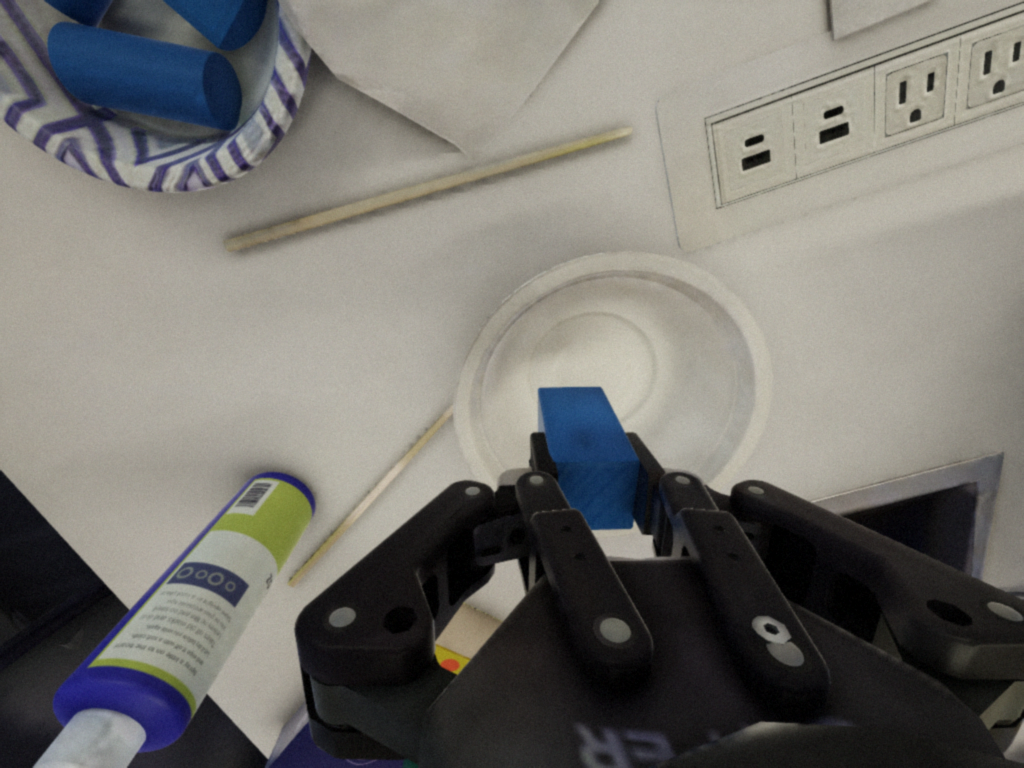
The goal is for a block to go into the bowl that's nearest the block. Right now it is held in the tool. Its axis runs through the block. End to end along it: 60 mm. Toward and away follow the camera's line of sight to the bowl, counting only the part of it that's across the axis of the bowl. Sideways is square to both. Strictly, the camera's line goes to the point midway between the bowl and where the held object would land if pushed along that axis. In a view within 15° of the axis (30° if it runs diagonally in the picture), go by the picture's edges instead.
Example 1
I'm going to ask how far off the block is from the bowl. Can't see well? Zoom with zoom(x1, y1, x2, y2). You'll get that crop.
zoom(310, 110, 920, 720)
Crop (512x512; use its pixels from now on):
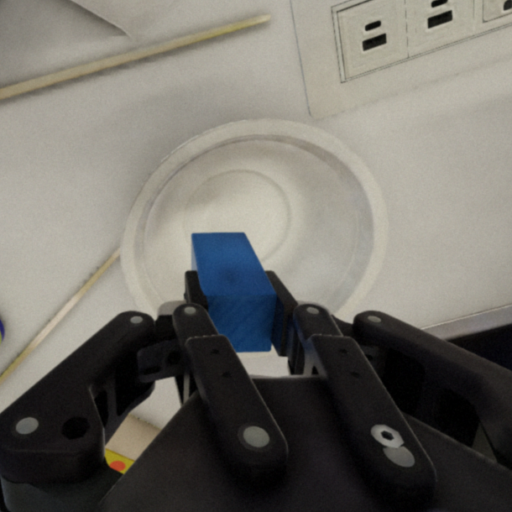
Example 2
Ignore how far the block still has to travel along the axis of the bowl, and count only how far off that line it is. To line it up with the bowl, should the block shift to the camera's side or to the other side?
the other side
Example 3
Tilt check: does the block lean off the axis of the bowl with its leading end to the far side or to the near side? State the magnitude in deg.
Far side, 0.1 degrees
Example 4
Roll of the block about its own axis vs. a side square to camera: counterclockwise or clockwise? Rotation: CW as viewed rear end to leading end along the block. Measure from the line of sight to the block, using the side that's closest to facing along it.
Clockwise
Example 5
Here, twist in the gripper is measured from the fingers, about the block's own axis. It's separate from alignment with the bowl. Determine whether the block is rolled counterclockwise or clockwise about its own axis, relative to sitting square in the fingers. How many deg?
Counterclockwise, 0.8 degrees
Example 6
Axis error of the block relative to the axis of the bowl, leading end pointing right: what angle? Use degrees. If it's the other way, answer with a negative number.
-0.3
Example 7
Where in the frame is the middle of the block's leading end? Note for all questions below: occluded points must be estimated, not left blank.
[217, 255]
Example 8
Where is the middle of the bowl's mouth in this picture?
[253, 255]
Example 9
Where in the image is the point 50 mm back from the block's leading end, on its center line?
[233, 309]
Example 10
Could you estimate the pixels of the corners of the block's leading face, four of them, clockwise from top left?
[191, 232], [245, 231], [241, 278], [190, 279]
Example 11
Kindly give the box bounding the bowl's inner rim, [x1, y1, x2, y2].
[135, 134, 372, 348]
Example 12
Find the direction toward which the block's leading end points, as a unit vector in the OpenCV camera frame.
[-0.02, -0.40, 0.92]
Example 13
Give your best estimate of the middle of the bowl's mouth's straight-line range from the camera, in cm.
21.5 cm
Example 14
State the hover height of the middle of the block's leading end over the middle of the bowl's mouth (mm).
7 mm
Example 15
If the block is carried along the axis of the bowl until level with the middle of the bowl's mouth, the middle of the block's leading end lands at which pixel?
[215, 250]
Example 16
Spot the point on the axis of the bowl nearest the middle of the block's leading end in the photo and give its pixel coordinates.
[256, 261]
